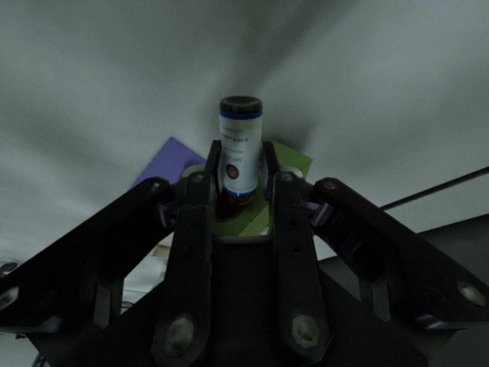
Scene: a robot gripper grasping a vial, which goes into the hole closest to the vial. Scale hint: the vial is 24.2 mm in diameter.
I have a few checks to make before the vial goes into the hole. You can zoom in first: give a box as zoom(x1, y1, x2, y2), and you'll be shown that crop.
zoom(150, 90, 330, 270)
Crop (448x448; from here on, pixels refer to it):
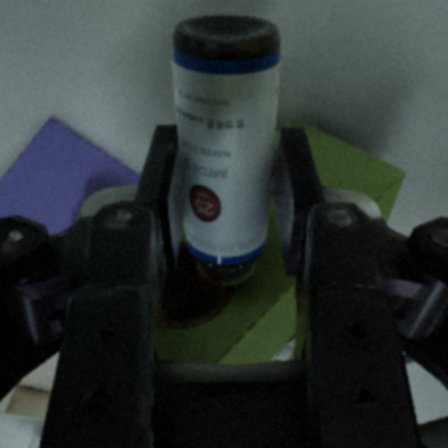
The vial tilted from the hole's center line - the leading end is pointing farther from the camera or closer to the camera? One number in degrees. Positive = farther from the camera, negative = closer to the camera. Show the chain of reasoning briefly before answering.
Leading end at (226, 264)
50 mm back along its center line: (226, 114)
If it were straight, that would be at (222, 130)
The difference has a component of 18.0 px farther from the camera
At about 2.42 px/mm, that's 18.0 / 2.42 = 7.4 mm
Its tail end leans asin(7.4 / 50) = 9° that way, so its leading end points closer to the camera
Answer: -9
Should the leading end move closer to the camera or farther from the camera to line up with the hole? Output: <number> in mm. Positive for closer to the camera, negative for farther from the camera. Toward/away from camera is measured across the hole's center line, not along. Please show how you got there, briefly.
Leading end at (226, 264), hole at (181, 281)
Gap along the axis ≈ 4.7 mm
Pushed straight in, it lands at (226, 273)
Its miss has a component of 3.7 px farther from the camera
Scale that way ≈ 2.51 px/mm
Offset = 3.7 / 2.51 = 1.5 mm
Answer: 1.5
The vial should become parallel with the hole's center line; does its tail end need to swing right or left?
Left
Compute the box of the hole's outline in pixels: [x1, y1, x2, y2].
[136, 247, 226, 320]
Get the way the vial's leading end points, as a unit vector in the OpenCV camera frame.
[-0.01, 0.78, 0.63]
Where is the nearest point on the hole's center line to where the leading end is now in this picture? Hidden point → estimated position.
(180, 272)
